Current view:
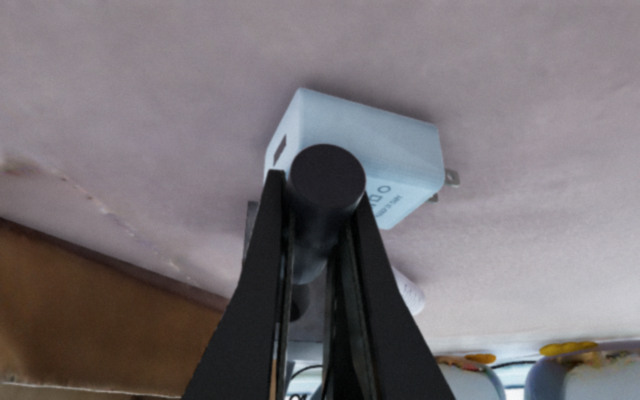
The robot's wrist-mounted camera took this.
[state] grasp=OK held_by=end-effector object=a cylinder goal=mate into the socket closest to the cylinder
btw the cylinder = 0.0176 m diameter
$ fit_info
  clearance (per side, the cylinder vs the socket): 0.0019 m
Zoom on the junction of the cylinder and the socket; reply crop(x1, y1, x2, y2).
crop(180, 130, 450, 400)
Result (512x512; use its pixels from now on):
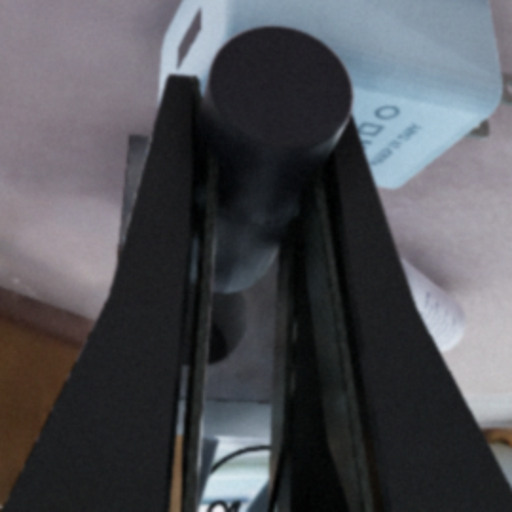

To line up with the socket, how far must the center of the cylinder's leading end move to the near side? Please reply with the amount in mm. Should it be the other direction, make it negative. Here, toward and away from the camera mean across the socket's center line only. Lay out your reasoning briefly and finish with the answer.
Leading end at (221, 244), socket at (195, 313)
Gap along the axis ≈ 34.7 mm
Pushed straight in, it lands at (199, 306)
Its miss has a component of 8.2 px to the far side
Scale that way ≈ 4.76 px/mm
Offset = 8.2 / 4.76 = 1.7 mm
=> 1.7

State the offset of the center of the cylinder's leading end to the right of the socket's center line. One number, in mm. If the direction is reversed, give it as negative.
0.3

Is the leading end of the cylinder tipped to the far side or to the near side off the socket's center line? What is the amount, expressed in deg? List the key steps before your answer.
Leading end at (221, 244)
50 mm back along its center line: (281, 86)
If it were straight, that would be at (277, 89)
The difference has a component of 3.6 px to the far side
At about 6.99 px/mm, that's 3.6 / 6.99 = 0.5 mm
Its back end leans asin(0.5 / 50) = 1° that way, so its leading end points to the near side
=> near side, 1°

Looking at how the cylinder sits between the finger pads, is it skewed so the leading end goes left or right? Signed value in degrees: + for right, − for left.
0
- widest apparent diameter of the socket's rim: 105 px
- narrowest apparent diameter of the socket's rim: 102 px
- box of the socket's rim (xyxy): [143, 264, 247, 366]
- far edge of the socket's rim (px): (212, 266)
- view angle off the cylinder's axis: 23°
